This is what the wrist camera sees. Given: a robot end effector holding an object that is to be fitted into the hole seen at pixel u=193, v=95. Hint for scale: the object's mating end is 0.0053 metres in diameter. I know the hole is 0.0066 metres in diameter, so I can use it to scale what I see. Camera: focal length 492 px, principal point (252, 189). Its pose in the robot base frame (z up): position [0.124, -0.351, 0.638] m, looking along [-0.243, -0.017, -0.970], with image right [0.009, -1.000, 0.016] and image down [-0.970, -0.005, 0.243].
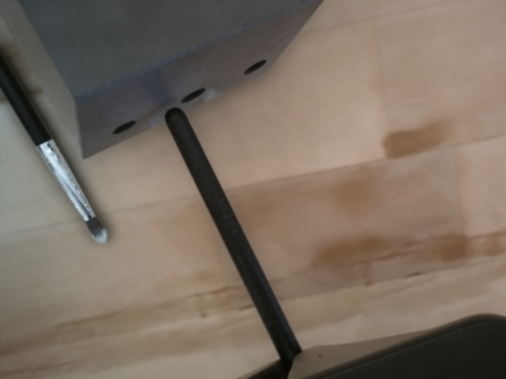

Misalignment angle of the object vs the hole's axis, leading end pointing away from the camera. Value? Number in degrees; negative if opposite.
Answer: -15

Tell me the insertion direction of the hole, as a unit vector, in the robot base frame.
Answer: [0.83, 0.50, -0.23]

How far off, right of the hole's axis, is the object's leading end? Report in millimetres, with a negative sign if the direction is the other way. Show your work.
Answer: Leading end at (170, 108), hole at (193, 95)
Gap along the axis ≈ 1.6 mm
Pushed straight in, it lands at (167, 102)
Its miss has a component of 25.8 px left
Scale that way ≈ 4.4 px/mm
Offset = 25.8 / 4.4 = 5.9 mm
=> -5.9

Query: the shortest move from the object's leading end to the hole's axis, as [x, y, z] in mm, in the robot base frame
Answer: [1.1, -5.0, -7.1]

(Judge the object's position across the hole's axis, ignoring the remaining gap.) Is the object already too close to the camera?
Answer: Yes

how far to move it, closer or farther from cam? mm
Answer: farther, 6.5 mm

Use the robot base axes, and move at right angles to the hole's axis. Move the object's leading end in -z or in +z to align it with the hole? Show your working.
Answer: Move right ≈ 5.9 mm, along [0.48, -0.87, -0.14]
Move away from the camera ≈ 6.5 mm, along [-0.27, 0.01, -0.96]
z: 5.9 × -0.14 + 6.5 × -0.96 = -7.1 mm
=> -z

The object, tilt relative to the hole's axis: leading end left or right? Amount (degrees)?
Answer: Right, 4 degrees

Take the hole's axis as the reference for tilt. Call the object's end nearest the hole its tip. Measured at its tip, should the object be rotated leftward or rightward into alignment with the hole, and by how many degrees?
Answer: Leftward, 4°

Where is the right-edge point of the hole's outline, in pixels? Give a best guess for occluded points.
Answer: (205, 88)

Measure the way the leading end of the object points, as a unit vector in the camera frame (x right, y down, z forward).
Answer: [-0.41, -0.88, -0.24]

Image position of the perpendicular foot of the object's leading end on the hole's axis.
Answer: (196, 101)

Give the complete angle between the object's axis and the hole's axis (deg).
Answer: 15 degrees
